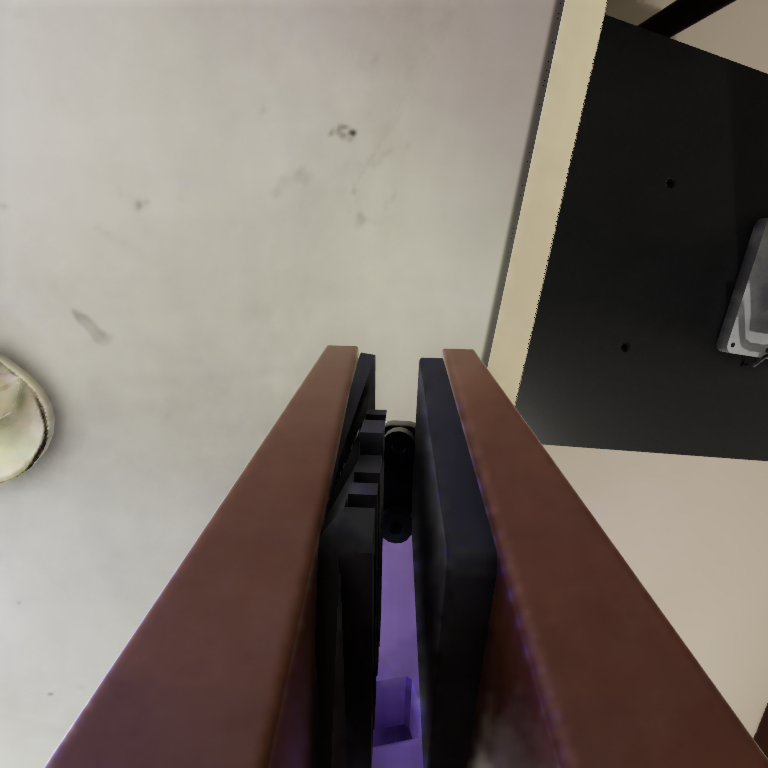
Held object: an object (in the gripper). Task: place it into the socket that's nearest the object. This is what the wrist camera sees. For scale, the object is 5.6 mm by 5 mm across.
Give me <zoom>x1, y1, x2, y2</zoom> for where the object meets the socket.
<zoom>220, 318, 670, 768</zoom>
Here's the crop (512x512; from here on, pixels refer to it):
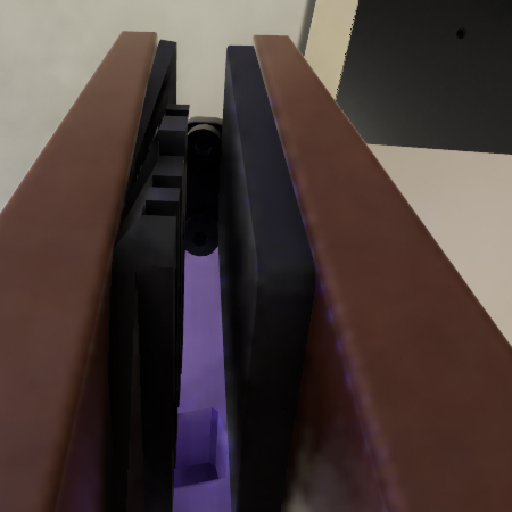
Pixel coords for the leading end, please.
x=200, y=247
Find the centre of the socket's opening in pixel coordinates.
x=188, y=445
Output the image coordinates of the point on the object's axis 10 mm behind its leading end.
x=203, y=175
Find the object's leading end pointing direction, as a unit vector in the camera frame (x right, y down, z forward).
[-0.03, 0.98, 0.20]
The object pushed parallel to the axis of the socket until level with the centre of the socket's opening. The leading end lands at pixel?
x=193, y=423
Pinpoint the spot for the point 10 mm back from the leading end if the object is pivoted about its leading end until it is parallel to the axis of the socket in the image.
x=203, y=177
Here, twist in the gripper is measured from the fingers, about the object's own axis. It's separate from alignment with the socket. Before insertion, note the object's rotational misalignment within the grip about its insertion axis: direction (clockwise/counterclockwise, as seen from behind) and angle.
Clockwise, 5°
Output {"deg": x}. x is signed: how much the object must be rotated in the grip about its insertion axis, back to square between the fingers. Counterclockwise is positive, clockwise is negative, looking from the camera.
{"deg": 5}
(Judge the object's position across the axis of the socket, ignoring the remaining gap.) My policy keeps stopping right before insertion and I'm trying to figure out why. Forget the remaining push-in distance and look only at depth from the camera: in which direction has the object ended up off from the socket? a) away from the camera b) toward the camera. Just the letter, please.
a
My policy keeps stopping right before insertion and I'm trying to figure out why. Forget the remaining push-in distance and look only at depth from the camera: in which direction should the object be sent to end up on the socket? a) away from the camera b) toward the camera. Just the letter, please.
b
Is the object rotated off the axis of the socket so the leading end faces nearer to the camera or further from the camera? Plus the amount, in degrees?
Nearer, 3 degrees
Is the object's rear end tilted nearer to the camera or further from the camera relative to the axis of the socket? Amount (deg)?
Further, 3 degrees
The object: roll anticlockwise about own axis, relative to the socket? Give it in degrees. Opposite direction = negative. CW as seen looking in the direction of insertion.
-19
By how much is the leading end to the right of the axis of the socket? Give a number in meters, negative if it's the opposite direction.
0.001
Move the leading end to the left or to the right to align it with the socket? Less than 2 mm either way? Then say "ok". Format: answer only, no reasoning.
ok
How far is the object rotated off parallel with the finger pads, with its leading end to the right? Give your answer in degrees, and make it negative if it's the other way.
0
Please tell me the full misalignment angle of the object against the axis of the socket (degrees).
3 degrees
